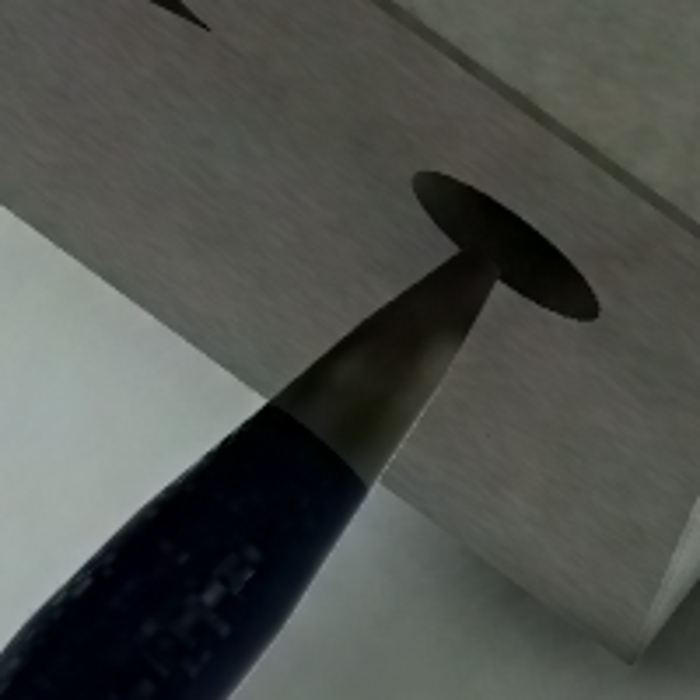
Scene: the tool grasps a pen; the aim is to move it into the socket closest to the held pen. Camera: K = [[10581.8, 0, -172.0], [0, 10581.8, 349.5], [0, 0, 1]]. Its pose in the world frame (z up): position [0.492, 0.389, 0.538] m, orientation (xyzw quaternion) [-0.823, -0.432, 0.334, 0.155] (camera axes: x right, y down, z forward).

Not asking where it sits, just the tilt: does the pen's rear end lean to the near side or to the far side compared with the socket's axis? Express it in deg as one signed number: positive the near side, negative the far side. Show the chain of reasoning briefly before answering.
If it were straight, the pen would be seen about 74° from end-on
It's seen about 80° from end-on
Its rear end leans 80 - 74 = 6° to the far side, so its leading end points to the near side
Answer: -6
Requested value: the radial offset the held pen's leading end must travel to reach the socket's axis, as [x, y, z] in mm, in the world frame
[2.7, 1.1, 2.8]
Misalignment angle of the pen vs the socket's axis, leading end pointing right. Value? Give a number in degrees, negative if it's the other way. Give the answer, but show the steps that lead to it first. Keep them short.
Leading end at [484, 259]
20 mm back along its center line: [248, 527]
If it were straight, that would be at [270, 536]
The difference has a component of 22.6 px left
At about 18.19 px/mm, that's 22.6 / 18.19 = 1.2 mm
Its rear end leans asin(1.2 / 20) = 3° that way, so its leading end points right
Answer: 3
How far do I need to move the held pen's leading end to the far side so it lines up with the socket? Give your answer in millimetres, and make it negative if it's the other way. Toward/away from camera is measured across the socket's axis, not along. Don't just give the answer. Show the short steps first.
Leading end at [484, 259], socket at [505, 246]
Gap along the axis ≈ 0.2 mm
Pushed straight in, it lands at [486, 256]
Its miss has a component of 19.8 px to the far side
Scale that way ≈ 4.9 px/mm
Offset = 19.8 / 4.9 = 4.0 mm
Answer: -4.0
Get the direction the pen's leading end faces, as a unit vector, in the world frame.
[-0.27, 0.96, 0.04]
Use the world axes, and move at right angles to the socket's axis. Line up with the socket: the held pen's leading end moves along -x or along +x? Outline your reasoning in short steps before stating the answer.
Move right ≈ 0.5 mm, along [0.72, 0.29, -0.63]
Move to the far side ≈ -4.0 mm, along [-0.58, -0.24, -0.78]
x: 0.5 × 0.72 + -4.0 × -0.58 = 2.7 mm
Answer: +x
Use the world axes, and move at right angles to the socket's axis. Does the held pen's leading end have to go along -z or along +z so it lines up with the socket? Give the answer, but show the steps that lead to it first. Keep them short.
Move right ≈ 0.5 mm, along [0.72, 0.29, -0.63]
Move to the far side ≈ -4.0 mm, along [-0.58, -0.24, -0.78]
z: 0.5 × -0.63 + -4.0 × -0.78 = 2.8 mm
Answer: +z
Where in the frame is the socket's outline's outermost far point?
[486, 271]
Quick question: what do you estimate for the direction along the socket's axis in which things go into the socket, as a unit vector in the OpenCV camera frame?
[0.60, -0.76, 0.23]
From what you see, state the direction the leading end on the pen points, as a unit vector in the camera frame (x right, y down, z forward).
[0.66, -0.74, 0.12]
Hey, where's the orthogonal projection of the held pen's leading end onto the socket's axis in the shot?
[503, 248]
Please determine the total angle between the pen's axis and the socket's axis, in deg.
7°
